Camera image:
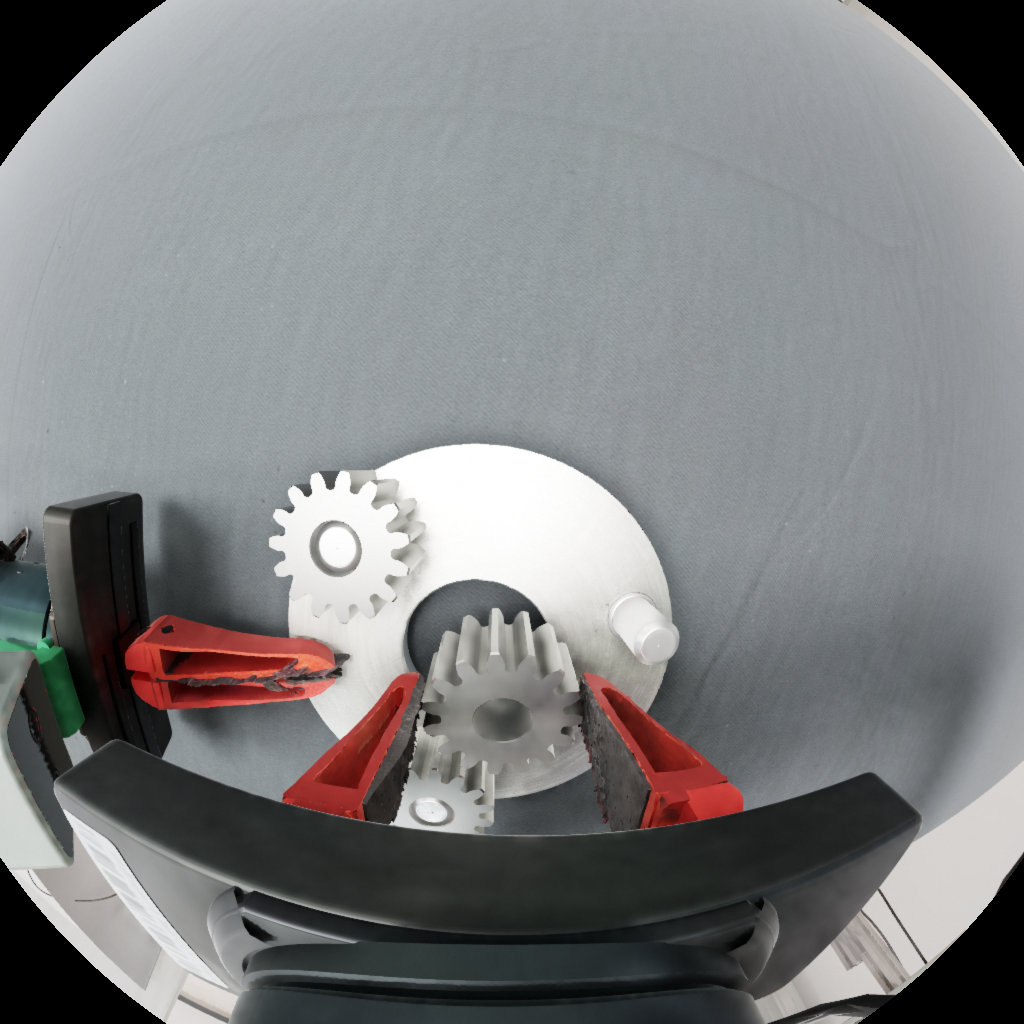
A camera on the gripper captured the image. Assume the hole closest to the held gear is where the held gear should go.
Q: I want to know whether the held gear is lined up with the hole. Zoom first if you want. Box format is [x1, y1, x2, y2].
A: [330, 420, 700, 790]
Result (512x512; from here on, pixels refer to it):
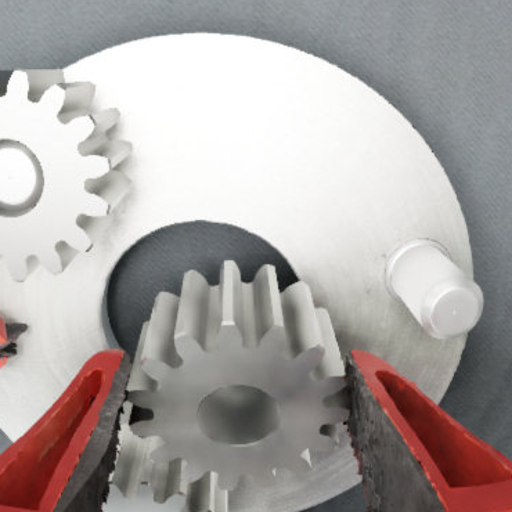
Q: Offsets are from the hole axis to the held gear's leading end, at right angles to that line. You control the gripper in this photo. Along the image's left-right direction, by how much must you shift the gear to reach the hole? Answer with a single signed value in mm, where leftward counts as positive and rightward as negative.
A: +8 mm
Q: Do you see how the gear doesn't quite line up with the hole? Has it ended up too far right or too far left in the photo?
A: It's ended up too far right.
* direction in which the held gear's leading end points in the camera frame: [-0.03, -0.21, 0.98]
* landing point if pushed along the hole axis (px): (236, 321)
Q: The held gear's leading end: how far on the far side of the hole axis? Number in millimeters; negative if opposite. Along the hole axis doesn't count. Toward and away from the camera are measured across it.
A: 0
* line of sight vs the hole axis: 24°
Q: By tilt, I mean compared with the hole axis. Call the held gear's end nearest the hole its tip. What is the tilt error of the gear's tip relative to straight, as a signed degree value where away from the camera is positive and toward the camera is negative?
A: -6°
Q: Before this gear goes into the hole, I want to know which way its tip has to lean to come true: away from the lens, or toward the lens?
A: Away from the lens
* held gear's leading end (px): (237, 344)
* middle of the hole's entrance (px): (203, 321)
